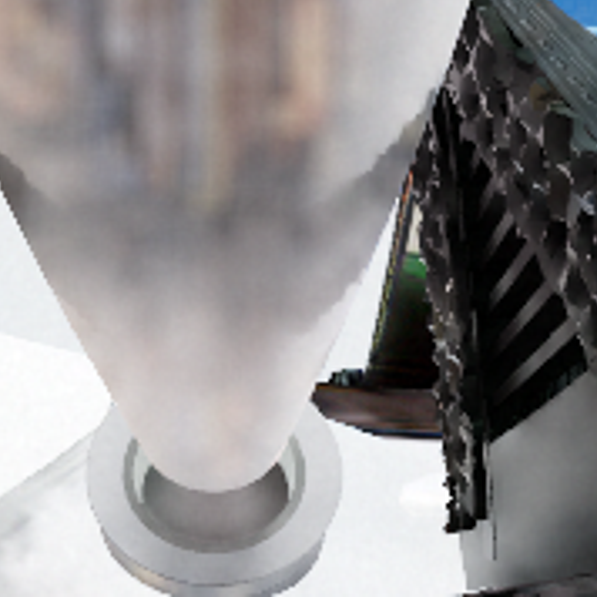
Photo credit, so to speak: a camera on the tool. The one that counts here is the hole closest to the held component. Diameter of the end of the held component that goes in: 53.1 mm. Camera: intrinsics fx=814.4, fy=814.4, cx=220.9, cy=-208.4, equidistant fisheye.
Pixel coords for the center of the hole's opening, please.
[214, 471]

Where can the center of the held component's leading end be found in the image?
[212, 422]

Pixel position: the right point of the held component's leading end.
[289, 417]

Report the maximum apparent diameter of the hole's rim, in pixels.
162

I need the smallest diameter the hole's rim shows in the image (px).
140

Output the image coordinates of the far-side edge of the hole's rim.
[210, 403]

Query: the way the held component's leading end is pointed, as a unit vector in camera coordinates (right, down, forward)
[0.00, 0.81, 0.58]

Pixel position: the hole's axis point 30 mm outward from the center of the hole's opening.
[212, 448]

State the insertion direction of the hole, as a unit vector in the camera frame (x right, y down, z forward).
[0.01, 0.90, 0.44]

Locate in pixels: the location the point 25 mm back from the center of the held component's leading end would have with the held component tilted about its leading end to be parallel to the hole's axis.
[211, 399]

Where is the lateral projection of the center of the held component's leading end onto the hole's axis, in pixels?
[213, 466]

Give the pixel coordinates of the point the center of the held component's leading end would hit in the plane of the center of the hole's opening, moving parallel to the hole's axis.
[213, 428]

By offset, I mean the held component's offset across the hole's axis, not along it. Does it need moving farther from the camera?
No.

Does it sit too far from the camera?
Yes.

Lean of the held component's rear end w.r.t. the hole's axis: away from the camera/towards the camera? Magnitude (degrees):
9° towards

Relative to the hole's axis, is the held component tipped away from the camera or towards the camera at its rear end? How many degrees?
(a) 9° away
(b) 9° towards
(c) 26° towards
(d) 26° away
b
